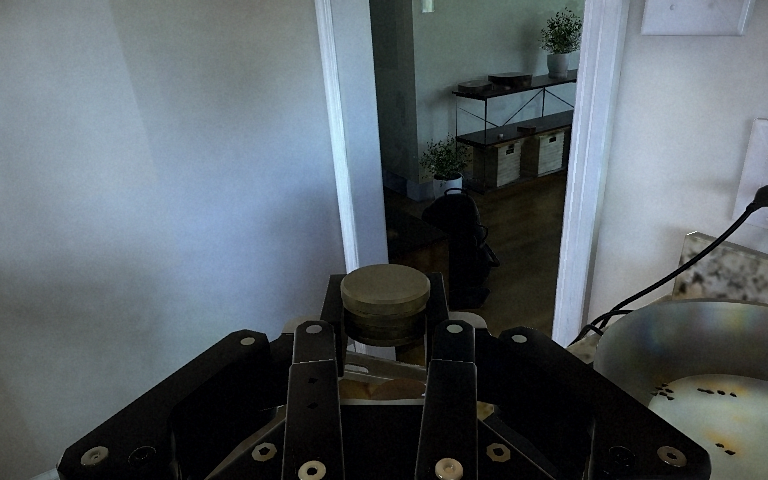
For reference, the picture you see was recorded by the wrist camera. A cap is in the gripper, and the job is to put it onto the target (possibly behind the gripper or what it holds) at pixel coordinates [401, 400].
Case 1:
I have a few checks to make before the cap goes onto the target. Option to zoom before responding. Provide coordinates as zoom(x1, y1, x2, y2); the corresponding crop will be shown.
zoom(290, 250, 510, 470)
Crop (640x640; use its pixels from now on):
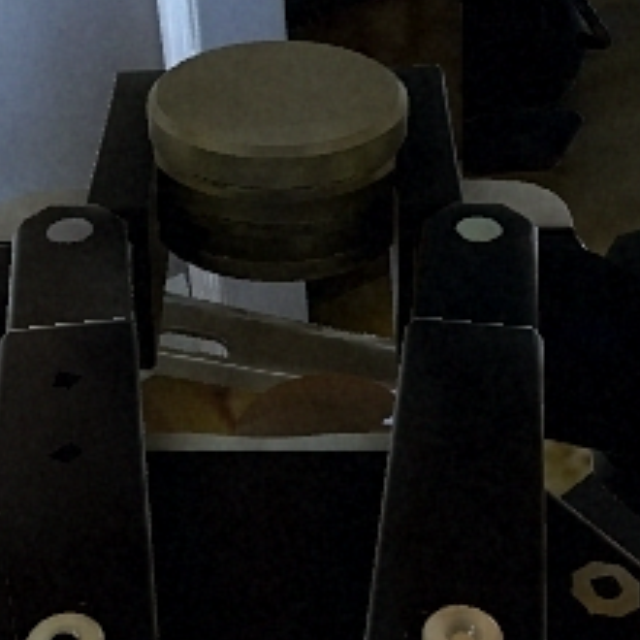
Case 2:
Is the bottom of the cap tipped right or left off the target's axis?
Left
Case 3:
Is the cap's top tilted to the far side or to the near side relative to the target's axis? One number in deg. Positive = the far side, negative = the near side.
5
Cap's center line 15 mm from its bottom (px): (277, 103)
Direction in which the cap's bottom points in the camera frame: [0.01, 0.94, 0.35]
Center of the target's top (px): (325, 437)
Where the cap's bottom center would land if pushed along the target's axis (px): (297, 436)
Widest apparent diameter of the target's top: 187 px
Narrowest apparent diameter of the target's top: 136 px
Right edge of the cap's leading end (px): (404, 210)
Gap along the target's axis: 36.1 mm
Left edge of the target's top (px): (231, 444)
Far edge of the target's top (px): (319, 372)
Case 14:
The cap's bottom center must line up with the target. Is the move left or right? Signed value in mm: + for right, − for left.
3.8
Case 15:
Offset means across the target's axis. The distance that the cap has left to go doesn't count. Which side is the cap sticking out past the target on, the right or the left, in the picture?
left
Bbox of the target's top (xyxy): [233, 373, 419, 509]
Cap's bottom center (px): (279, 213)
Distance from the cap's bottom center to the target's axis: 3.8 mm
